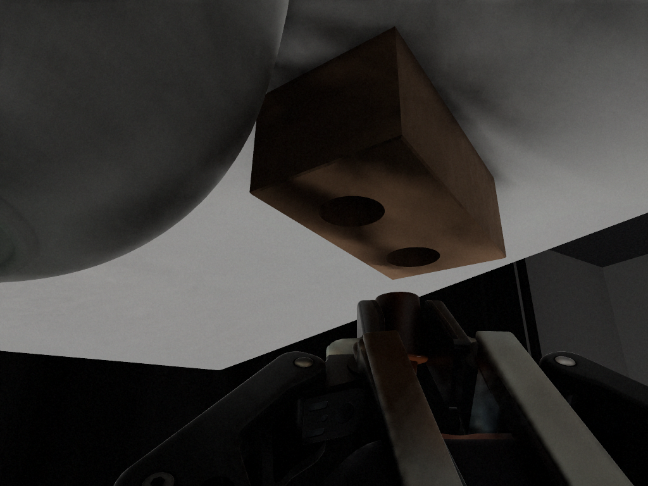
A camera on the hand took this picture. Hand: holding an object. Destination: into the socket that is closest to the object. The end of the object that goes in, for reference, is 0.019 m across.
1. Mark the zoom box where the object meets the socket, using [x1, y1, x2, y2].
[280, 170, 460, 350]
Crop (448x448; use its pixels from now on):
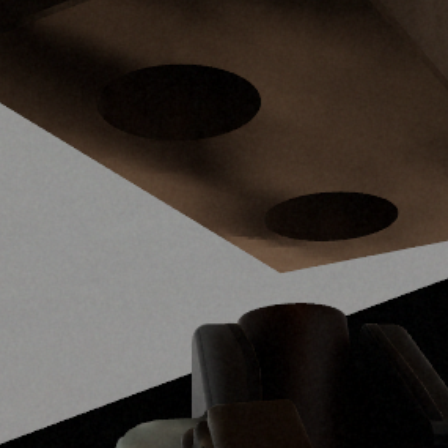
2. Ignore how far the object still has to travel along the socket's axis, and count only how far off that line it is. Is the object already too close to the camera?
No
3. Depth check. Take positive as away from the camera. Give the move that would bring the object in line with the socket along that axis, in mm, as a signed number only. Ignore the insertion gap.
-2.1
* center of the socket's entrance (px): [330, 217]
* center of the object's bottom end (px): [291, 319]
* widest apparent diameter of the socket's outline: 135 px
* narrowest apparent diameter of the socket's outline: 49 px
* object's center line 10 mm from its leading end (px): [296, 382]
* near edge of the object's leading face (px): [289, 302]
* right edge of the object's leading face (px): [346, 315]
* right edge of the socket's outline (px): [398, 214]
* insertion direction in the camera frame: [0.02, -0.92, 0.40]
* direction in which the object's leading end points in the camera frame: [-0.01, -0.91, 0.41]
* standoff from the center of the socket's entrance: 15.8 mm
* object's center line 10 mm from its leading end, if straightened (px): [294, 382]
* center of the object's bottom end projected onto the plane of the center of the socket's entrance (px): [286, 224]
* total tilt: 1.4 degrees
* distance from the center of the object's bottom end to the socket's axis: 7.3 mm
